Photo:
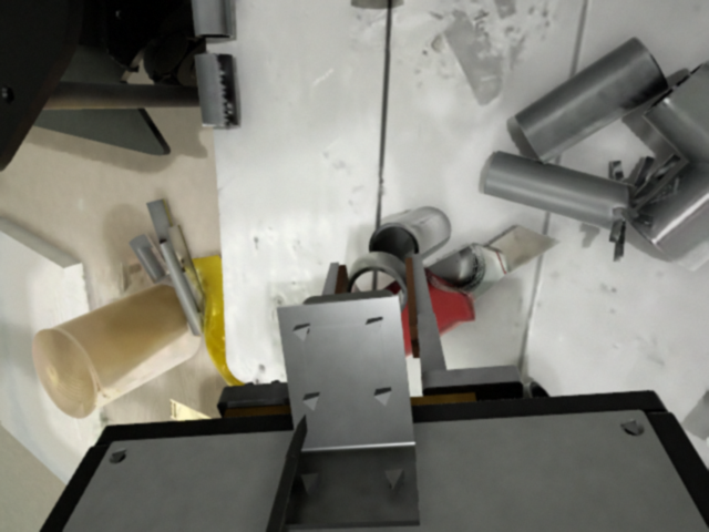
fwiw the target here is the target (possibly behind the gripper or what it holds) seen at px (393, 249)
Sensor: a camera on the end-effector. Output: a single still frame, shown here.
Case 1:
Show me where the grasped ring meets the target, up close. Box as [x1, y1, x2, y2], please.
[310, 200, 460, 350]
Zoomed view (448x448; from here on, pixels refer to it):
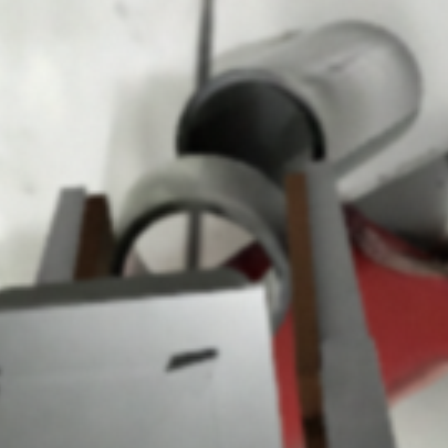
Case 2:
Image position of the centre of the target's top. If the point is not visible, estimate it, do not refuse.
x=249, y=147
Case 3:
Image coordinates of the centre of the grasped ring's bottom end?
x=206, y=231
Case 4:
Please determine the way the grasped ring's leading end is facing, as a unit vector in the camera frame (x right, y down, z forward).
[0.09, -0.37, 0.93]
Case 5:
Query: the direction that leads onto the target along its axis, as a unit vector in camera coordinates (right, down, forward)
[0.44, -0.28, 0.85]
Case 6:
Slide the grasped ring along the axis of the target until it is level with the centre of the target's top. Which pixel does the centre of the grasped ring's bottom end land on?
x=241, y=205
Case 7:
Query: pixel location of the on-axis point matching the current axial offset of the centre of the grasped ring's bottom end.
x=213, y=171
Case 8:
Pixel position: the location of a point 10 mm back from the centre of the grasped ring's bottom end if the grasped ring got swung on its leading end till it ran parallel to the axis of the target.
x=178, y=252
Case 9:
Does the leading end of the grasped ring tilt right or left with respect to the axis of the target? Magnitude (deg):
21 degrees left
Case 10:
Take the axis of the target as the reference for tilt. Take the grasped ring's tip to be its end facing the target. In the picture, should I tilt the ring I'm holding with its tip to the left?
No
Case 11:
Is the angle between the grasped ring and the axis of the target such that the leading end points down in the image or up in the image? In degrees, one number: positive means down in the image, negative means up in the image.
-3
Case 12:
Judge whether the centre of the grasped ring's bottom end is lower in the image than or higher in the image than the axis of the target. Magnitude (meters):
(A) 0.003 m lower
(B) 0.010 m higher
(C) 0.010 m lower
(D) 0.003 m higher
C
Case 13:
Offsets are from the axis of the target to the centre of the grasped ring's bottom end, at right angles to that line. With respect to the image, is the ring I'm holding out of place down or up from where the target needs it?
down
